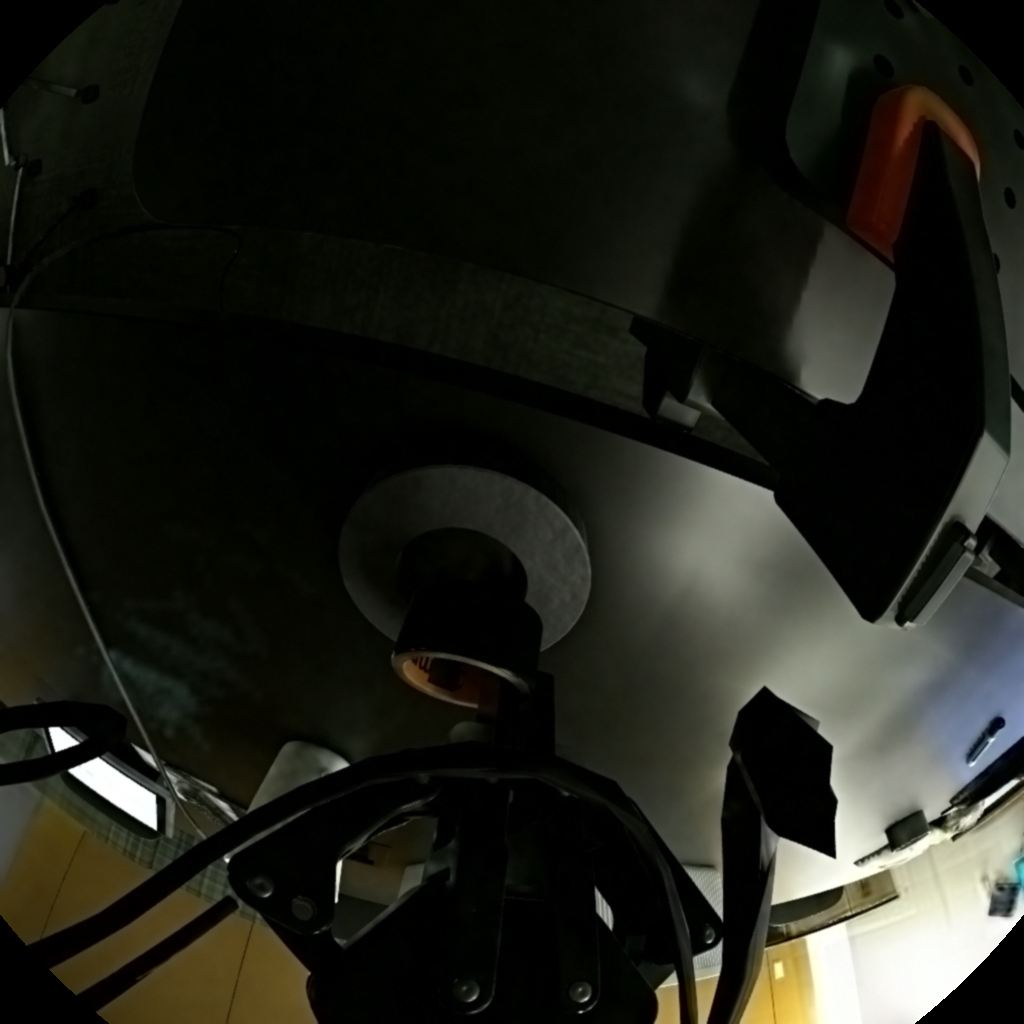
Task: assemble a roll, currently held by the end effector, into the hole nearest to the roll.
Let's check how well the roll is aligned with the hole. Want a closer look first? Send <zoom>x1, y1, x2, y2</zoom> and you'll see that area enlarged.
<zoom>290, 480, 630, 820</zoom>
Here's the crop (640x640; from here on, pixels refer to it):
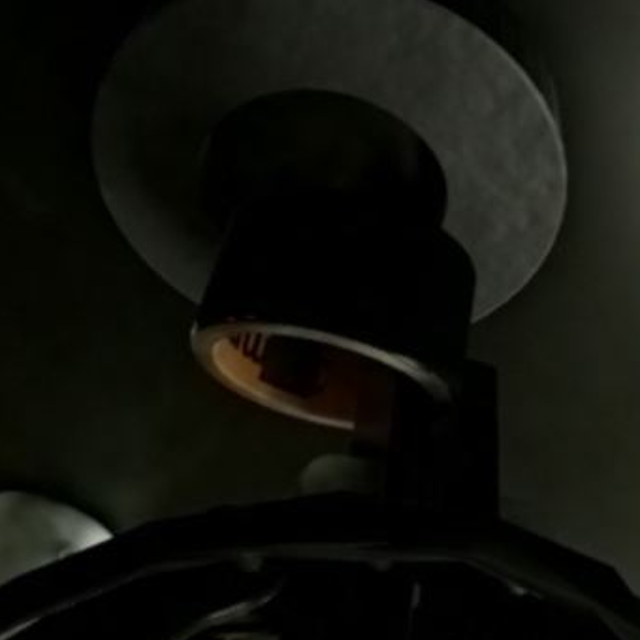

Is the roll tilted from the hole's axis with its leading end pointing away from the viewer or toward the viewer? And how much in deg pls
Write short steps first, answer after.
Leading end at (350, 259)
20 mm back along its center line: (325, 354)
If it were straight, that would be at (336, 341)
The difference has a component of 19.5 px away from the viewer
At about 3.54 px/mm, that's 19.5 / 3.54 = 5.5 mm
Its rear end leans asin(5.5 / 20) = 16° that way, so its leading end points toward the viewer
Answer: Toward, 16°

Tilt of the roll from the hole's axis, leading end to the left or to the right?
Right

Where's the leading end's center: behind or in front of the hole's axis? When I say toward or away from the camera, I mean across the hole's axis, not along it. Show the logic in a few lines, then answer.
Leading end at (350, 259), hole at (320, 195)
Gap along the axis ≈ 9.3 mm
Pushed straight in, it lands at (356, 225)
Its miss has a component of 22.5 px away from the viewer
Scale that way ≈ 3.82 px/mm
Offset = 22.5 / 3.82 = 5.9 mm
Answer: Behind

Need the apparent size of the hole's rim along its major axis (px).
253 px

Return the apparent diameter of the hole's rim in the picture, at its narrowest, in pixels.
187 px

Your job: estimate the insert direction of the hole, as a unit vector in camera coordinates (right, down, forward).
[0.06, -0.52, 0.85]

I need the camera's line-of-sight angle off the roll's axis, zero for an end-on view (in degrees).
62°

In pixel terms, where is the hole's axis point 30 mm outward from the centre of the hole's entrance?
(293, 312)

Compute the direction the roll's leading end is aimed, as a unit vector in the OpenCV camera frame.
[0.18, -0.71, 0.68]

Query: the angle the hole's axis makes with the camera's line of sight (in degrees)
42°
